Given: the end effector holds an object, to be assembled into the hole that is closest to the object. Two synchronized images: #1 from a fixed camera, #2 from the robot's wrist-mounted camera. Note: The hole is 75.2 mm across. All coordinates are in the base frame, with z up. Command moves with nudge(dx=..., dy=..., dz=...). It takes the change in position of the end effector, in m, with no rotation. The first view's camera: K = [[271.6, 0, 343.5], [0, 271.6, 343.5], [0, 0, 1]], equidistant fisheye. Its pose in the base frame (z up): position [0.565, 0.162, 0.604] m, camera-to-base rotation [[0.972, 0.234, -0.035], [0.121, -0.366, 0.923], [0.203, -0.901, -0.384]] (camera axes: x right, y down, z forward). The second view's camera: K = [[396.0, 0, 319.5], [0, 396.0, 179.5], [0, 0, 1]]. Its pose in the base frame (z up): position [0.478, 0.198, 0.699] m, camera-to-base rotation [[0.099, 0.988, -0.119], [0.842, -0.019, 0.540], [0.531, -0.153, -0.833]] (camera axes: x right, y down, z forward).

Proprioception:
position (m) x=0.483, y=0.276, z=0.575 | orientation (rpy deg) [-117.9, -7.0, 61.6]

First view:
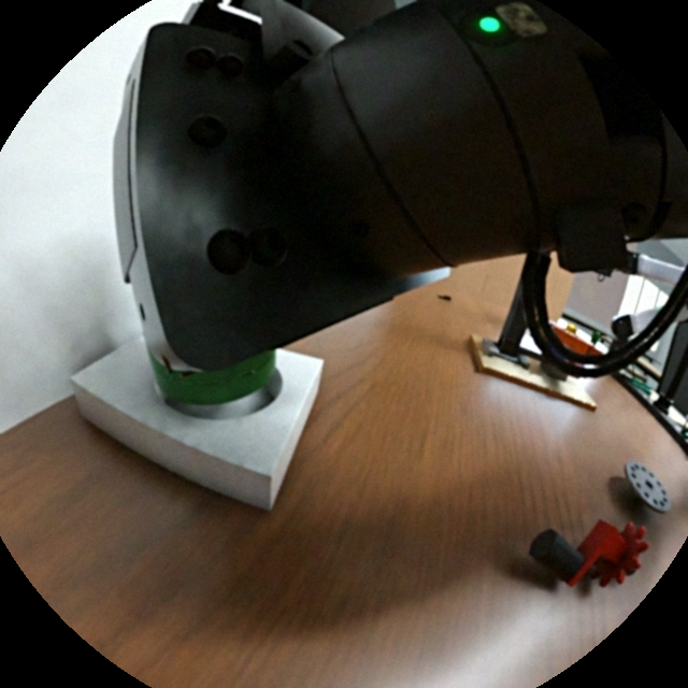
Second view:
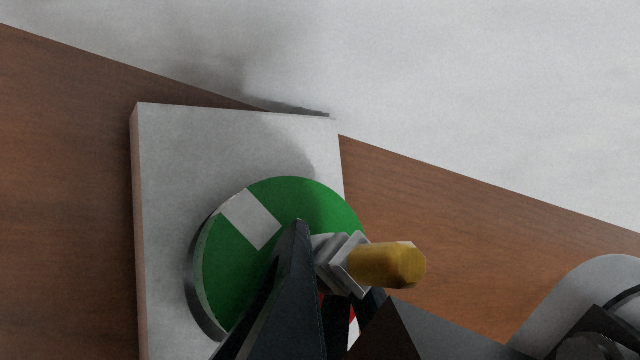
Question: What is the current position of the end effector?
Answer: x=0.483, y=0.276, z=0.575
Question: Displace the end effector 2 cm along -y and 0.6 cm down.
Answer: nudge(dx=0.000, dy=-0.020, dz=-0.006)
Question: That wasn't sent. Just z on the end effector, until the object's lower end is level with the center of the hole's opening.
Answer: nudge(dx=0.000, dy=0.000, dz=-0.008)
